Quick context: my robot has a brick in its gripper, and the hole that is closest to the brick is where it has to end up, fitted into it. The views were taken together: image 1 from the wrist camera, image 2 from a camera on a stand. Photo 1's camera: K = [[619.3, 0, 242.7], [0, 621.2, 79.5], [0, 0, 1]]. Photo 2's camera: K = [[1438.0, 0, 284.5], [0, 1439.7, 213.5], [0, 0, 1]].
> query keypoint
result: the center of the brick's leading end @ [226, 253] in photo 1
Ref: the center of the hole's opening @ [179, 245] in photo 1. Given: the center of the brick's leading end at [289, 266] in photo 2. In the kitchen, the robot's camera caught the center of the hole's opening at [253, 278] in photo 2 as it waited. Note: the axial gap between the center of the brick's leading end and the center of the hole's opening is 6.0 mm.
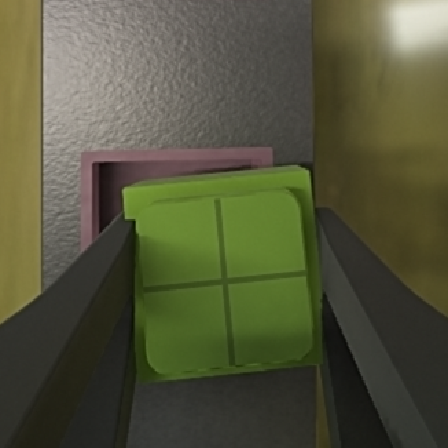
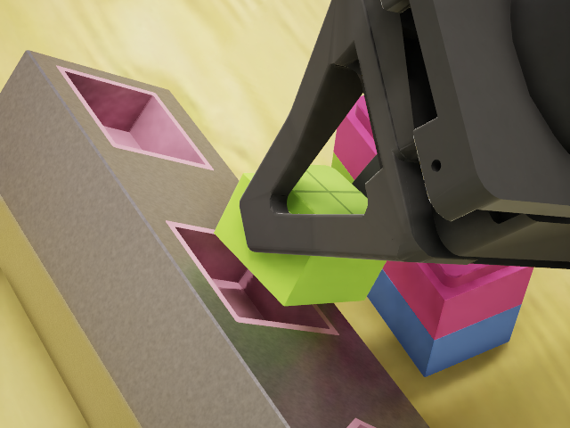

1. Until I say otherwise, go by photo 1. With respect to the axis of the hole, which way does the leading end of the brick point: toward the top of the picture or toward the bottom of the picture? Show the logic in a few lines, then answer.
Leading end at [226, 253]
20 mm back along its center line: [225, 275]
If it were straight, that would be at [240, 283]
The difference has a component of 8.2 px toward the top of the picture
At about 6.11 px/mm, that's 8.2 / 6.11 = 1.3 mm
Its back end leans asin(1.3 / 20) = 4° that way, so its leading end points toward the bottom of the picture
=> Down

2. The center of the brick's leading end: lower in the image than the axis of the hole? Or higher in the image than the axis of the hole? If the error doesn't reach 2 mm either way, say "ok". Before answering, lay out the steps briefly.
Leading end at [226, 253], hole at [179, 245]
Gap along the axis ≈ 6.0 mm
Pushed straight in, it lands at [223, 246]
Its miss has a component of 2.4 px toward the bottom of the picture
Scale that way ≈ 4.9 px/mm
Offset = 2.4 / 4.9 = 0.5 mm
=> ok

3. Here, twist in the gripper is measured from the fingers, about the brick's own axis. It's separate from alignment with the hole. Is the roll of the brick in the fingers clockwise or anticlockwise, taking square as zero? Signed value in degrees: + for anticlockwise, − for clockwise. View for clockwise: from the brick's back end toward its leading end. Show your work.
Across its leading end, its midline runs from [146, 262] to [306, 245]
Square in the fingers, that would run from [145, 254] to [306, 253]
So it's rolled about 5° anticlockwise
=> +5

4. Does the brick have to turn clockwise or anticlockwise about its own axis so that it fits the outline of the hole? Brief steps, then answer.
Across its leading end, its midline runs from [146, 262] to [306, 245]
Matched to the hole, that would run from [145, 255] to [306, 252]
So it's rolled about 5° anticlockwise
=> Clockwise

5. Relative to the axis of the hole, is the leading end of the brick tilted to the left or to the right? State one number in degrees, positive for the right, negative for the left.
+7

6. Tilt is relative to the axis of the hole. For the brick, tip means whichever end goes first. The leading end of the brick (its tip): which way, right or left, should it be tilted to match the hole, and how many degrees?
Left, 7°

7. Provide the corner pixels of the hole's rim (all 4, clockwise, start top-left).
[91, 161], [262, 157], [264, 327], [91, 337]

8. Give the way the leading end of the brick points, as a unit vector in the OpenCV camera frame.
[-0.02, 0.10, 1.00]

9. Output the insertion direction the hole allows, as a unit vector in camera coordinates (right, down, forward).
[-0.14, 0.03, 0.99]

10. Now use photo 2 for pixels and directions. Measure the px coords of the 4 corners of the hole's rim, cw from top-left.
[174, 226], [265, 243], [330, 329], [238, 316]

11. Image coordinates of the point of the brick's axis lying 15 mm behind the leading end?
[313, 220]

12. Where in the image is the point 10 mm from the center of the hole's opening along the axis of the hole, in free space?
[273, 249]

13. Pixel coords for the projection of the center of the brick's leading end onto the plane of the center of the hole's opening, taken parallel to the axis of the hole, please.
[277, 283]
